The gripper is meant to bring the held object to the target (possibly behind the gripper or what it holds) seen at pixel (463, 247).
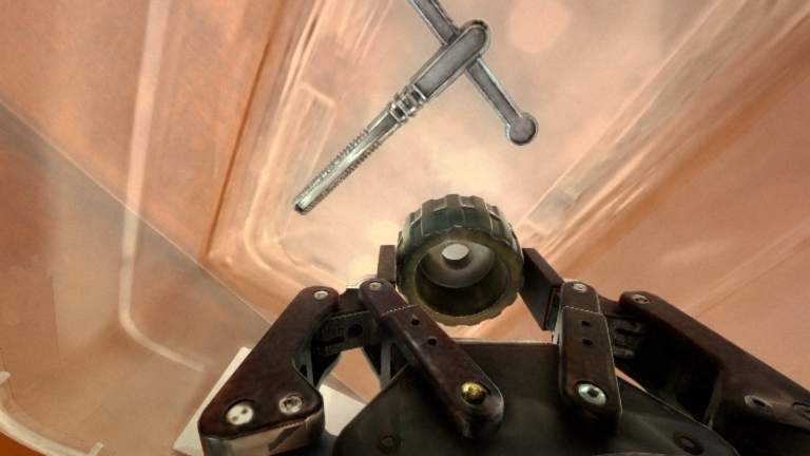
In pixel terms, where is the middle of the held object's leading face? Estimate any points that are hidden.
(454, 246)
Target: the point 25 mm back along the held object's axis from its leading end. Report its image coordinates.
(458, 275)
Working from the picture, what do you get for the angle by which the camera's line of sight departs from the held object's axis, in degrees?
32°
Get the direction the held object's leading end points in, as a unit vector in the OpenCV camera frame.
[0.05, -0.48, 0.88]
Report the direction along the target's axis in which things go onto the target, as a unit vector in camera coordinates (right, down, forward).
[0.07, -0.49, 0.87]
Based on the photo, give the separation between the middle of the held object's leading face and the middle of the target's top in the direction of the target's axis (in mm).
1.2 mm
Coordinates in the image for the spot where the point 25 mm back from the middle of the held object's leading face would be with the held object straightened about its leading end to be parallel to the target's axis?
(457, 276)
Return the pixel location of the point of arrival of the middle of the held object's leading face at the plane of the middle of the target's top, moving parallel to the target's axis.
(454, 245)
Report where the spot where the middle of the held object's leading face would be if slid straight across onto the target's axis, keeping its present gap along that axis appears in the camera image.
(464, 248)
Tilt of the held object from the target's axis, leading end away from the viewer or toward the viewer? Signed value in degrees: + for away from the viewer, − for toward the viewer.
1
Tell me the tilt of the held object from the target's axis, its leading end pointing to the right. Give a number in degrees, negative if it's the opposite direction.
-1
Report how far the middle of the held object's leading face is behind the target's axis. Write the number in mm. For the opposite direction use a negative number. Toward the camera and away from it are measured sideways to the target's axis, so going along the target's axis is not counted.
-1.7
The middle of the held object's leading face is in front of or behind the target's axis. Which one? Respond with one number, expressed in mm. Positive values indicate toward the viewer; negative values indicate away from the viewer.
1.7
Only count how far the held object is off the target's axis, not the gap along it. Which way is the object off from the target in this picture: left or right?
left
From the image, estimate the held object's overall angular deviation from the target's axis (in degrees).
1°
